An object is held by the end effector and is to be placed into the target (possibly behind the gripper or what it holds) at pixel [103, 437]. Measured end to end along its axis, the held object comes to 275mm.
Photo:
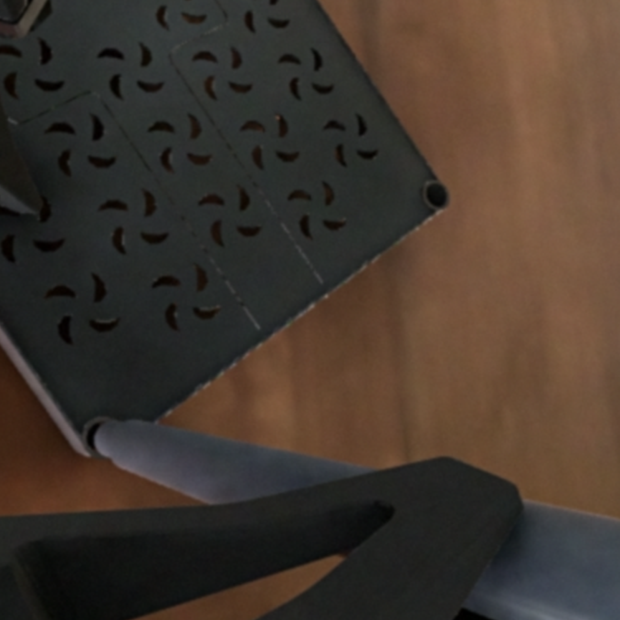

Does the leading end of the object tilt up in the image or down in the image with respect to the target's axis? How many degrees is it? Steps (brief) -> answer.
Leading end at (111, 438)
50 mm back along its center line: (175, 457)
If it were straight, that would be at (132, 442)
The difference has a component of 16.6 px down in the image
At about 3.76 px/mm, that's 16.6 / 3.76 = 4.4 mm
Its tail end leans asin(4.4 / 50) = 5° that way, so its leading end points up in the image
So: up, 5 degrees
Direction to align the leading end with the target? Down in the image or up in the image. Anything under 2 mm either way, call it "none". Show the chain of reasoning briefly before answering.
Leading end at (111, 438), target at (103, 437)
Gap along the axis ≈ 30.0 mm
Pushed straight in, it lands at (103, 437)
Its miss has a component of 0.5 px up in the image
Scale that way ≈ 2.58 px/mm
Offset = 0.5 / 2.58 = 0.2 mm
So: none
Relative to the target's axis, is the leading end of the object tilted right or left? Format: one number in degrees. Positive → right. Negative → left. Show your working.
Leading end at (111, 438)
50 mm back along its center line: (175, 457)
If it were straight, that would be at (132, 442)
The difference has a component of 44.8 px right
At about 3.64 px/mm, that's 44.8 / 3.64 = 12.3 mm
Its tail end leans asin(12.3 / 50) = 14° that way, so its leading end points left
So: -14
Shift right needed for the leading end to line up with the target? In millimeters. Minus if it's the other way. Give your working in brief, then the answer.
Leading end at (111, 438), target at (103, 437)
Gap along the axis ≈ 30.0 mm
Pushed straight in, it lands at (103, 437)
Its miss has a component of 0.1 px right
Scale that way ≈ 2.57 px/mm
Offset = 0.1 / 2.57 = 0.0 mm
So: 0.0
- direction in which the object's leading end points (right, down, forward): [-0.53, 0.07, 0.85]
